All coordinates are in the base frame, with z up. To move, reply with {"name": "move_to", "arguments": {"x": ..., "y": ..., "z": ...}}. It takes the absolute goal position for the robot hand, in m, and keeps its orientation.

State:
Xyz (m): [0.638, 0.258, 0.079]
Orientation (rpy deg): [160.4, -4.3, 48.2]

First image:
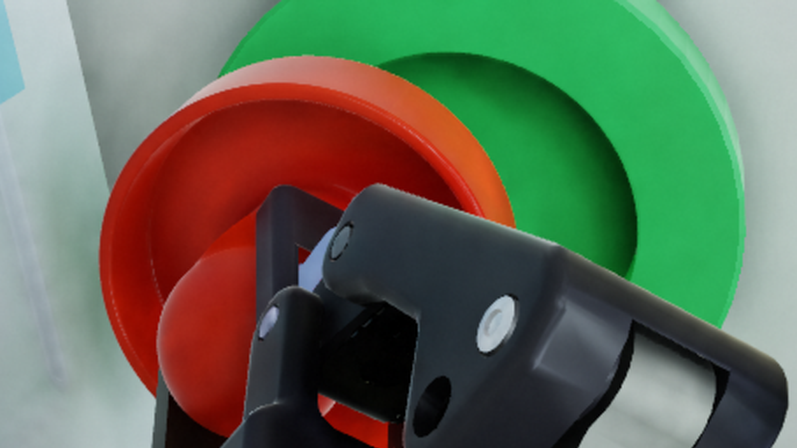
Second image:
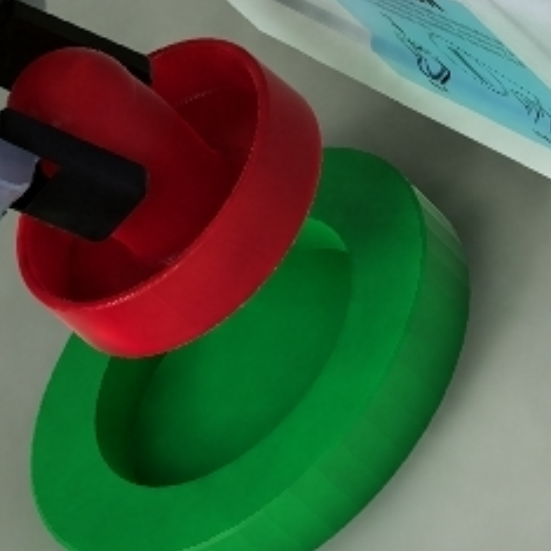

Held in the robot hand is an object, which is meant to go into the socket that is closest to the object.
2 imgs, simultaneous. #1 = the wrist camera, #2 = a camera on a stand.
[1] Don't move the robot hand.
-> {"name": "move_to", "arguments": {"x": 0.638, "y": 0.258, "z": 0.079}}
